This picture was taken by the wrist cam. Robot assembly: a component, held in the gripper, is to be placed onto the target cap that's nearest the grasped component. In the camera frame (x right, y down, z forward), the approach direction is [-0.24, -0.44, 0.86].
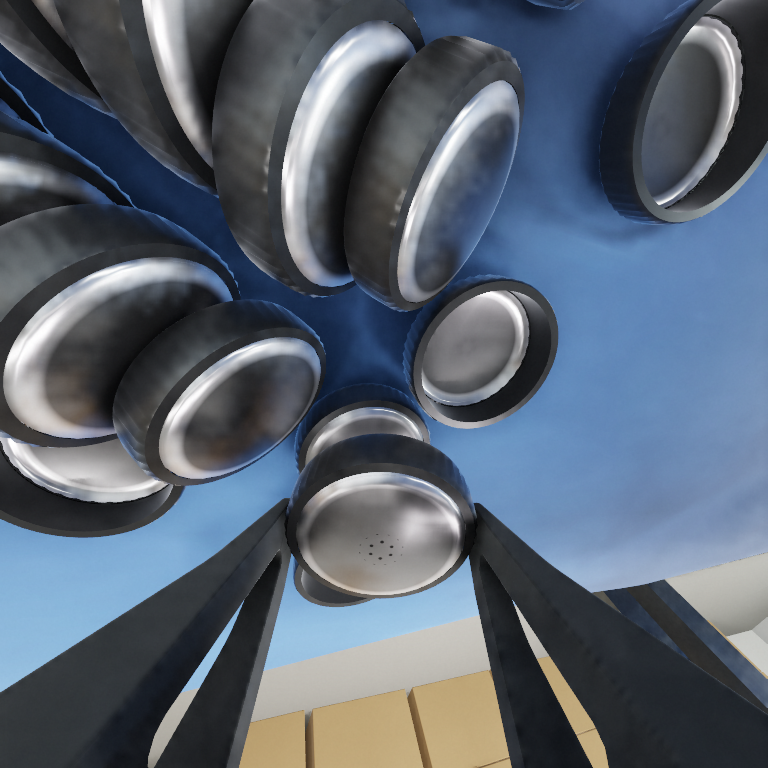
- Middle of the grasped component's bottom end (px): [381, 506]
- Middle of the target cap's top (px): [369, 464]
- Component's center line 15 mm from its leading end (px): [381, 546]
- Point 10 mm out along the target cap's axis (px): [374, 482]
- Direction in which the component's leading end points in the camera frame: [-0.01, -0.40, 0.92]
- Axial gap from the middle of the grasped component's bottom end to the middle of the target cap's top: 24.1 mm
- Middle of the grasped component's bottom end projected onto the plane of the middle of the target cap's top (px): [366, 458]
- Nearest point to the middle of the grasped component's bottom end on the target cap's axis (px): [383, 512]
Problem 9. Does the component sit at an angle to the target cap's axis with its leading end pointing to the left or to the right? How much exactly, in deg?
Right, 13°
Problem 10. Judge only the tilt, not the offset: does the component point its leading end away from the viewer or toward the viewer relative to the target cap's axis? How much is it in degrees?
Away, 6°
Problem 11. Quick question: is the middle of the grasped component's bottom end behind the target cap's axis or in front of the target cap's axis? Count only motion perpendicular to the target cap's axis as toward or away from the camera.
In front
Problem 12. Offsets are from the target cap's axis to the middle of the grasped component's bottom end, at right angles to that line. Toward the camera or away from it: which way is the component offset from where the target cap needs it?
Toward
